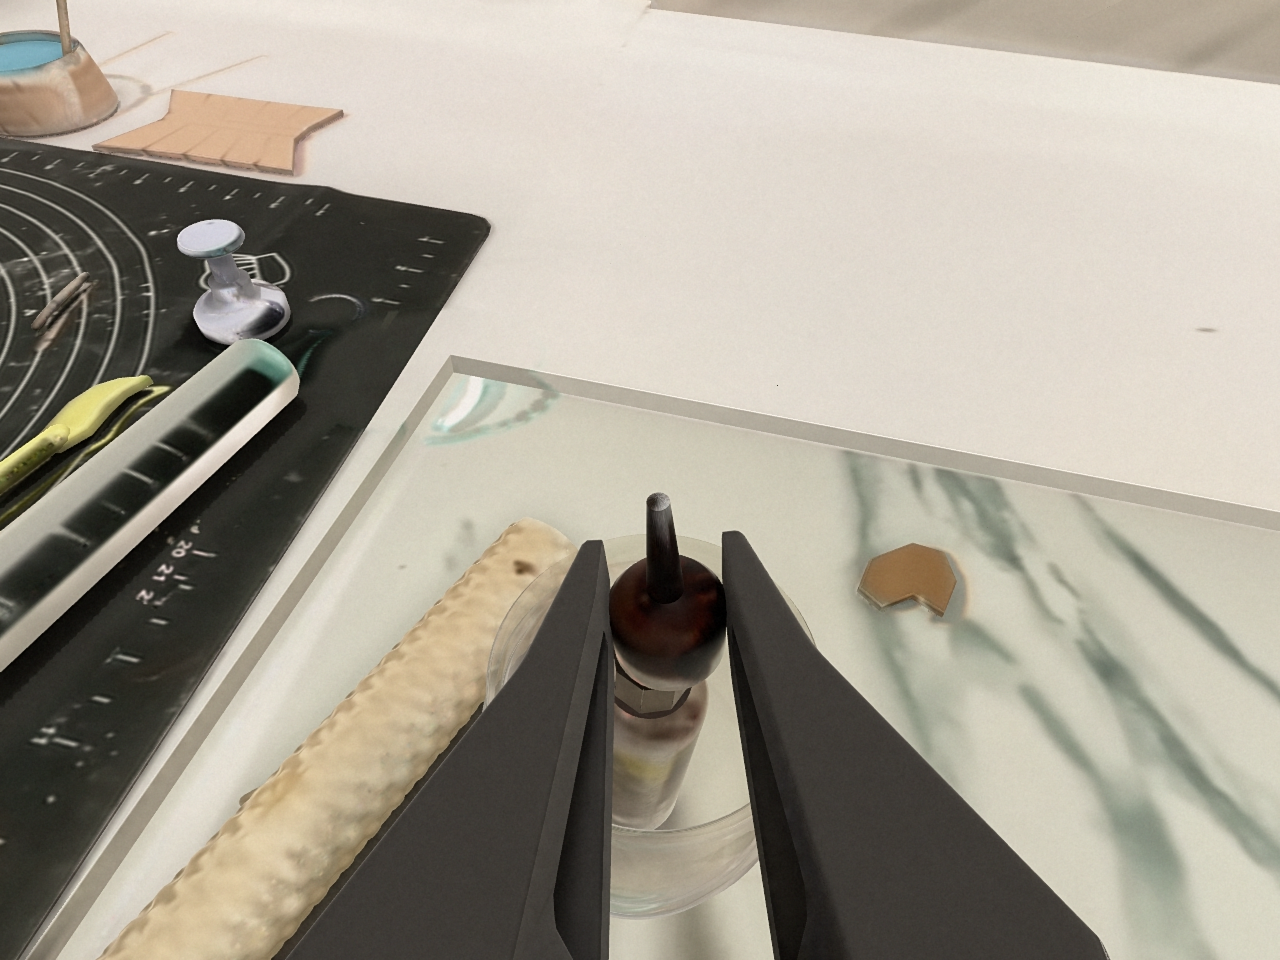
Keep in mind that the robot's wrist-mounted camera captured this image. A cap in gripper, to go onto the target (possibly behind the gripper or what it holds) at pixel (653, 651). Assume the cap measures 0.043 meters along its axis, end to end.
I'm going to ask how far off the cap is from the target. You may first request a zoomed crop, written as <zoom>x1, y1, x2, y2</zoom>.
<zoom>520, 460, 810, 750</zoom>
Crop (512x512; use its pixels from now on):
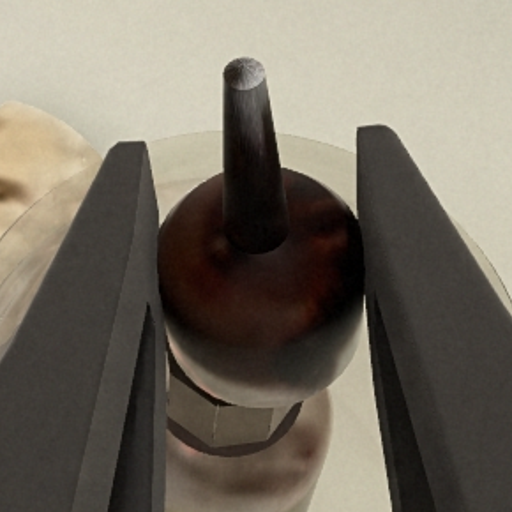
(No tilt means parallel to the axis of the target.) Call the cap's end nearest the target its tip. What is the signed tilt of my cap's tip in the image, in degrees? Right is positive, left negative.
7°
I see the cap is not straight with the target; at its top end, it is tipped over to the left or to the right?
It is tipped to the left.
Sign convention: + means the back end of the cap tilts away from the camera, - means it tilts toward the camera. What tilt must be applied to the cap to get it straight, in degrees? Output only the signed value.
+2
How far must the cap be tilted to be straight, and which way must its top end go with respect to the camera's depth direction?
2 degrees, top end away from the camera
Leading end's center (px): (264, 320)
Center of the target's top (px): (234, 338)
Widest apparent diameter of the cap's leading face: 196 px
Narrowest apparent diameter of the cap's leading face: 176 px
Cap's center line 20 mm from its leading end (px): (255, 220)
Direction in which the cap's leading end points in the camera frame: [0.07, 0.63, 0.77]
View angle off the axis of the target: 28°
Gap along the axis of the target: 4.4 mm
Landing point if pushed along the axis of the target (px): (261, 340)
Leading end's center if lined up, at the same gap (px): (237, 319)
